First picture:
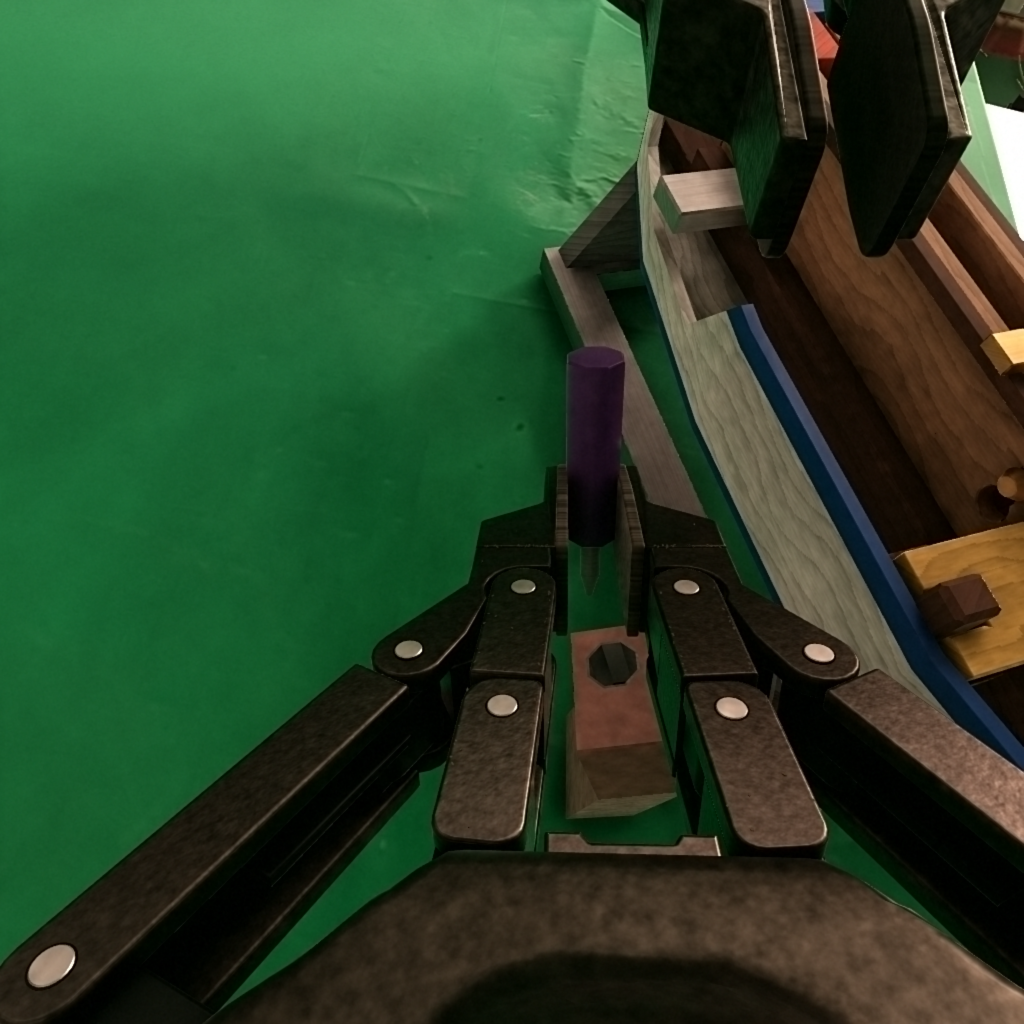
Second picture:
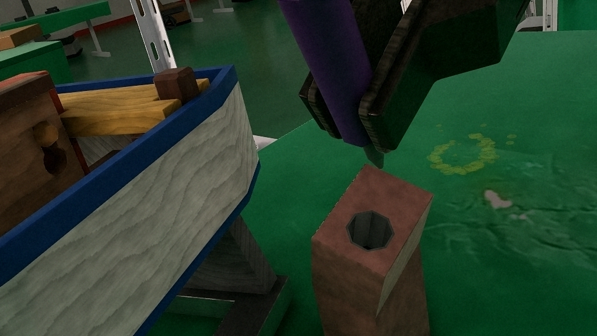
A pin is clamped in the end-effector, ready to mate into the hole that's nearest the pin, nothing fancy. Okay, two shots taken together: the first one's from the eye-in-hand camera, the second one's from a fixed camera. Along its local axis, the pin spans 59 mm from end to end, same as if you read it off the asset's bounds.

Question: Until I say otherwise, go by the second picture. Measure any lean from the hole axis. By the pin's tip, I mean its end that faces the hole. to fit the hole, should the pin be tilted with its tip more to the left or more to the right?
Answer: left

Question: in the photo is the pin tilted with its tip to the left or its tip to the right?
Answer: right

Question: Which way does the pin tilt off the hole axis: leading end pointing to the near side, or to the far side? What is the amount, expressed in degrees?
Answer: far side, 9°

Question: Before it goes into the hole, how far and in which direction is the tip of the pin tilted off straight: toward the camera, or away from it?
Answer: 9° away from the camera
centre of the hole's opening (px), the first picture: (612, 663)
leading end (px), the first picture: (589, 593)
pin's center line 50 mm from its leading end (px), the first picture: (594, 398)
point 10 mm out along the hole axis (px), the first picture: (606, 643)
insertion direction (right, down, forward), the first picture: [0.26, 0.66, 0.71]
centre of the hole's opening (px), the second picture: (369, 230)
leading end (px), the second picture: (380, 166)
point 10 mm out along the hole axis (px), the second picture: (372, 212)
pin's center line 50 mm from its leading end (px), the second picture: (320, 17)
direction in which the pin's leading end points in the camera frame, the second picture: [0.34, 0.52, 0.78]
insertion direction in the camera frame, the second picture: [0.03, 0.63, 0.78]
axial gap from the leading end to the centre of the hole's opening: 31 mm
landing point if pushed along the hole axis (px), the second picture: (370, 231)
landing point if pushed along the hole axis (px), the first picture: (611, 662)

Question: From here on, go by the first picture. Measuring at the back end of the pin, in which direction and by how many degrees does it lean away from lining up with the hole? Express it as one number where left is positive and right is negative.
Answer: -15°

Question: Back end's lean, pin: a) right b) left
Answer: a

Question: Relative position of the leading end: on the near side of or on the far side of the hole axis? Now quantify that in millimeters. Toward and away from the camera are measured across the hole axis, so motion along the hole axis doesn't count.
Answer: 0 mm

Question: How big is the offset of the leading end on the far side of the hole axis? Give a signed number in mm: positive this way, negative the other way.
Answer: 0
